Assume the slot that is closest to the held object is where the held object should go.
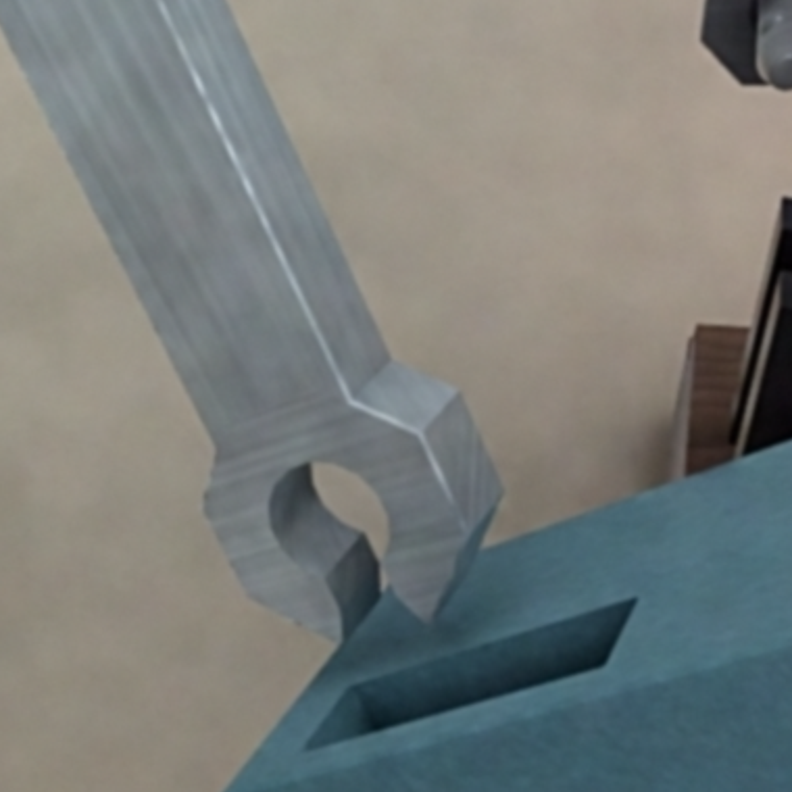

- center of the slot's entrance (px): (463, 677)
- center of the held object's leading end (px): (403, 611)
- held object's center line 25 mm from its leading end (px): (295, 390)
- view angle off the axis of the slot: 71.7 deg
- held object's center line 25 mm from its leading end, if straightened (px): (294, 388)
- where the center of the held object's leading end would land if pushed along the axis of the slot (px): (419, 644)

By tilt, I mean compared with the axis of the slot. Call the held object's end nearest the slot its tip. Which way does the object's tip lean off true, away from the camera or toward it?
Away

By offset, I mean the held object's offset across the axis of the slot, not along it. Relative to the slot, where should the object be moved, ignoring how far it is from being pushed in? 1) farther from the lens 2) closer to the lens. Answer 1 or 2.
2

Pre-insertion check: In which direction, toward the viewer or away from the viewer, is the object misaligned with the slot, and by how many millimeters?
Away from the viewer, 16 mm

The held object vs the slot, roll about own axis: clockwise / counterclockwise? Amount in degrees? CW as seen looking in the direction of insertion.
6.4 deg clockwise

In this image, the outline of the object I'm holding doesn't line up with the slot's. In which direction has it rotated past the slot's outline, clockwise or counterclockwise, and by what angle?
Clockwise, 6.4°.

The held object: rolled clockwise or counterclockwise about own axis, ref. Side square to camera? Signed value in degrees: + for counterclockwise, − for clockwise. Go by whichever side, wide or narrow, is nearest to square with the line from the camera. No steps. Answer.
-33.0
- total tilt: 3.9 deg
